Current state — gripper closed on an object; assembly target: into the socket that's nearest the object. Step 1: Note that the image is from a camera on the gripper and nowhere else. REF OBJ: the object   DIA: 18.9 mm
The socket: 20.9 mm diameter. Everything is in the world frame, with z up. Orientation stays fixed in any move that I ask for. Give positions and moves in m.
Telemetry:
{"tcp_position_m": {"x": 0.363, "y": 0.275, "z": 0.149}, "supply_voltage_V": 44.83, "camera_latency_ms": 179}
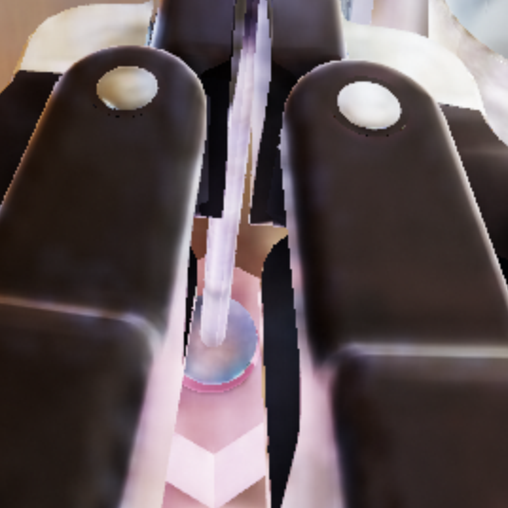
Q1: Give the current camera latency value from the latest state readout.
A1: 179 ms

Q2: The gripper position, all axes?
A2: {"x": 0.363, "y": 0.275, "z": 0.149}

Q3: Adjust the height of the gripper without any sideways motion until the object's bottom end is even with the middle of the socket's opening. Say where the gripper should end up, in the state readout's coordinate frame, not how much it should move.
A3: {"x": 0.363, "y": 0.275, "z": 0.147}
